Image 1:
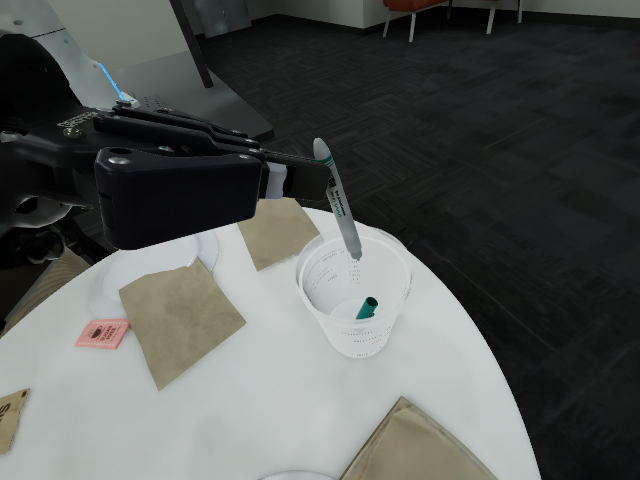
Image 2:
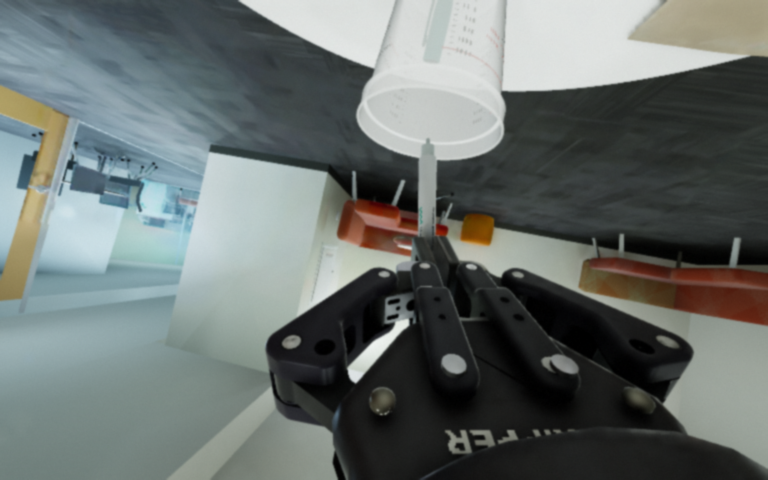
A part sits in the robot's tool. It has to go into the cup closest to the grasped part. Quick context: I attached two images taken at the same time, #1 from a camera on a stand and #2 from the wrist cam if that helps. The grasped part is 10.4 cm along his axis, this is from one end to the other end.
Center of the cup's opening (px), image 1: (351, 266)
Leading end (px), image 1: (358, 260)
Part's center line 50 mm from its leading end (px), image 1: (342, 212)
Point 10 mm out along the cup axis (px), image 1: (351, 258)
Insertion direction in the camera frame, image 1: [0.14, 0.68, 0.72]
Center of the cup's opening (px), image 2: (426, 132)
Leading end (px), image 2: (427, 138)
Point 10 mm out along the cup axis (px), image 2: (424, 146)
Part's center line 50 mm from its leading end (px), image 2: (426, 207)
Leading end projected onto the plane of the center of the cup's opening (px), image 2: (428, 137)
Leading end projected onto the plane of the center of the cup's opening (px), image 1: (358, 260)

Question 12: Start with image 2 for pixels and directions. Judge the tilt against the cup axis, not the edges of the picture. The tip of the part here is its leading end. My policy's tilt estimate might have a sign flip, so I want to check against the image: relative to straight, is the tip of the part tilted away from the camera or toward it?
The tip is tilted away from the camera.

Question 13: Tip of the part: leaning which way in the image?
Left

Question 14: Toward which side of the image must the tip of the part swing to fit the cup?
Right

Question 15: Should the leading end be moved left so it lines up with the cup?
Yes

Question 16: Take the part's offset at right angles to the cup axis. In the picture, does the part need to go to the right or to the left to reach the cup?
It needs to go to the left.

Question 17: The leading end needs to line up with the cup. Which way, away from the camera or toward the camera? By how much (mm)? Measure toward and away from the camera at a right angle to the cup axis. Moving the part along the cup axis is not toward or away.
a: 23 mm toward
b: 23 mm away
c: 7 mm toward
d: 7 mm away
c

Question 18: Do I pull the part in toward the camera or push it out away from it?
Pull it in toward the camera, 7 mm.
